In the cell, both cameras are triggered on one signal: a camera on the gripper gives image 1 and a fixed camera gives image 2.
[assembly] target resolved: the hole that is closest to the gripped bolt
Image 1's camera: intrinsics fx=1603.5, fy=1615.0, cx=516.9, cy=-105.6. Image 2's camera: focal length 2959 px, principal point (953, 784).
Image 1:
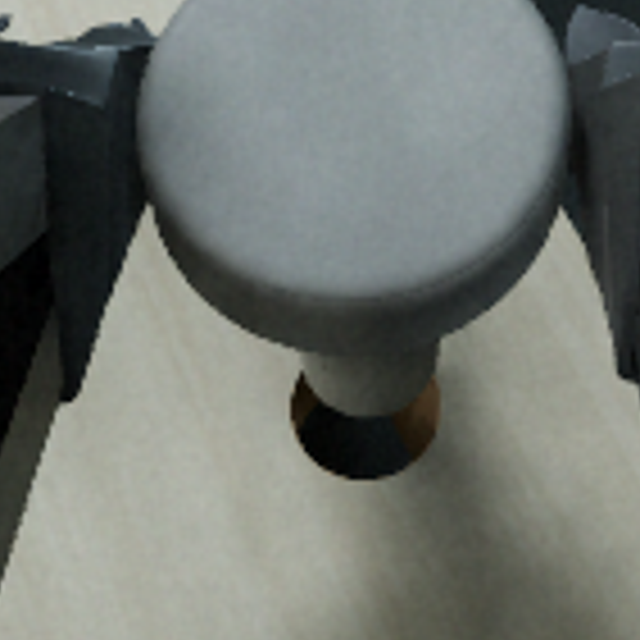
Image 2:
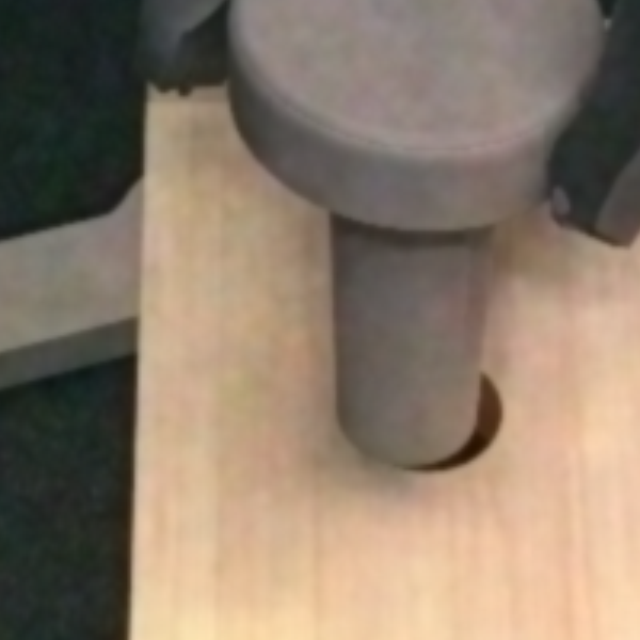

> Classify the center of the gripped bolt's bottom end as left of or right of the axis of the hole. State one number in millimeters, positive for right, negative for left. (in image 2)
-2
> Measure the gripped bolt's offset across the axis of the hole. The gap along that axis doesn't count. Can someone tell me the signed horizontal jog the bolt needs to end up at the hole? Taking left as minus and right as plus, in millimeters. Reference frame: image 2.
+2 mm
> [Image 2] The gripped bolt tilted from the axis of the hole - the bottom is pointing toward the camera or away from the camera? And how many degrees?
4.1° toward
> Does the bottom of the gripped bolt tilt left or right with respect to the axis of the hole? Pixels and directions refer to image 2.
Left
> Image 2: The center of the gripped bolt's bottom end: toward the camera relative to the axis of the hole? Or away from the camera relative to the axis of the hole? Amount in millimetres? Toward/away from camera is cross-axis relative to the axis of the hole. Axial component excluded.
4 mm toward
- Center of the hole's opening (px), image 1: (366, 406)
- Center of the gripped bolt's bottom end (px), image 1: (369, 349)
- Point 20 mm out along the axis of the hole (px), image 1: (367, 317)
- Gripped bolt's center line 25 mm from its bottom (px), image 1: (364, 252)
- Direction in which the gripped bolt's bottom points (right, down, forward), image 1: [-0.05, 0.58, 0.81]
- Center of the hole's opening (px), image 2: (427, 411)
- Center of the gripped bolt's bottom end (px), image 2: (406, 415)
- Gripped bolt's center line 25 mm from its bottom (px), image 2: (412, 248)
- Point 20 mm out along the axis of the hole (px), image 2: (421, 293)
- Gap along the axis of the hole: 4 mm
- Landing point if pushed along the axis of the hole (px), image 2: (408, 439)
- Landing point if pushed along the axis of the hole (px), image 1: (369, 367)
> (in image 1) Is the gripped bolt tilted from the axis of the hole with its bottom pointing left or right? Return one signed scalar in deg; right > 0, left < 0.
1.5
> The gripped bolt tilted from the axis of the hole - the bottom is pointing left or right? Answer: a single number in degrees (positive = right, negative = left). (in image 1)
1.5
